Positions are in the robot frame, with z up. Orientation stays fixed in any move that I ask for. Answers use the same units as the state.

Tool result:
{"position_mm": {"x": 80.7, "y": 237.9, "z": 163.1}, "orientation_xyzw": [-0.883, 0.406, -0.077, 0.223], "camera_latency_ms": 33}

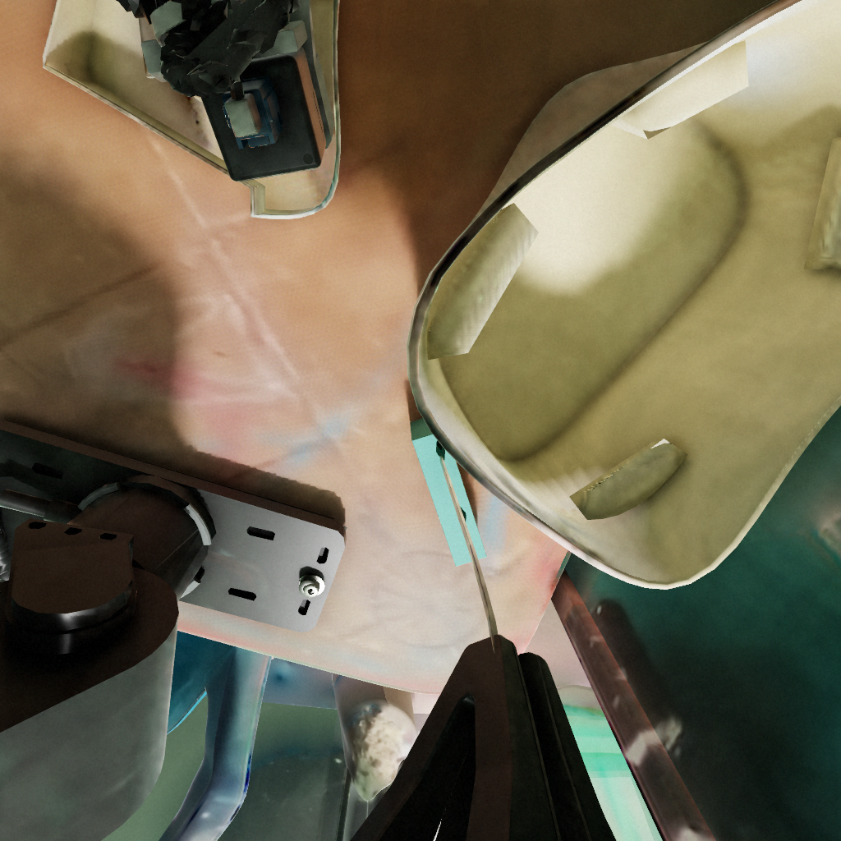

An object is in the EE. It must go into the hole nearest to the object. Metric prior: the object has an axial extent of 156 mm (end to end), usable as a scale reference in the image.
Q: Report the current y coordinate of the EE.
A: 237.9
